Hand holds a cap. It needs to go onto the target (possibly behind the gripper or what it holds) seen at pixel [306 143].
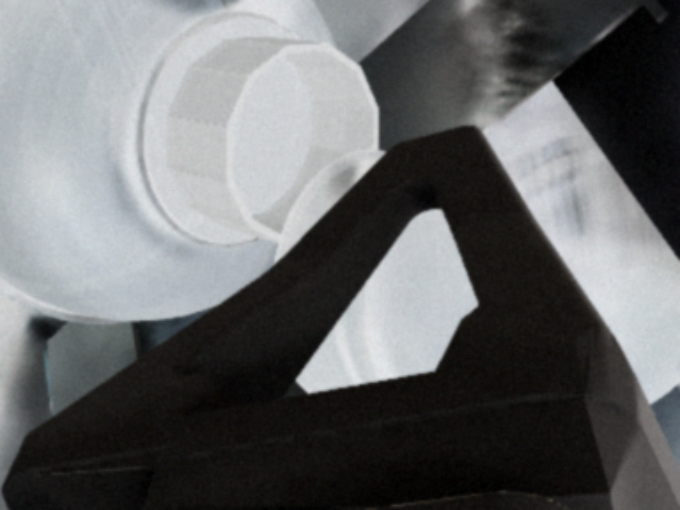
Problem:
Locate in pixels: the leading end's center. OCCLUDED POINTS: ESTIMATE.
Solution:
(364, 276)
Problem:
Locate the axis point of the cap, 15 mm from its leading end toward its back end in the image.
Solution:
(435, 290)
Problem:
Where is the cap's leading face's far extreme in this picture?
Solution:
(442, 292)
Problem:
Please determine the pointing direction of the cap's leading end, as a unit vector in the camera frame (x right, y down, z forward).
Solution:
[-0.71, -0.03, 0.70]
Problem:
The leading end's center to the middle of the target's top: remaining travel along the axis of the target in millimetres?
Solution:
17.7 mm
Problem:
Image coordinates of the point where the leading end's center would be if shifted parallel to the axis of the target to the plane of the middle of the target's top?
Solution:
(296, 255)
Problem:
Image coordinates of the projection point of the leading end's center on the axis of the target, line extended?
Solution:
(376, 157)
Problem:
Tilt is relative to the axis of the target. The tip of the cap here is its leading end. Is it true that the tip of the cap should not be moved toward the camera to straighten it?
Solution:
Yes
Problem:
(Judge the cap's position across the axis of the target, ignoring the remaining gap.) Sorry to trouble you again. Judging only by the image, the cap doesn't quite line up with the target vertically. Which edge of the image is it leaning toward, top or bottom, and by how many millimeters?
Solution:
Bottom, 19.6 mm
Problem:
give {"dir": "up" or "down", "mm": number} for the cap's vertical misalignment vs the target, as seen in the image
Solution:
{"dir": "down", "mm": 19.6}
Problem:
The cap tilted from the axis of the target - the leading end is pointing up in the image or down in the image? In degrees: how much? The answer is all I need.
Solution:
5° down
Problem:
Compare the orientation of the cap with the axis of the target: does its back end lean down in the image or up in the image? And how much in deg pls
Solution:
5° up
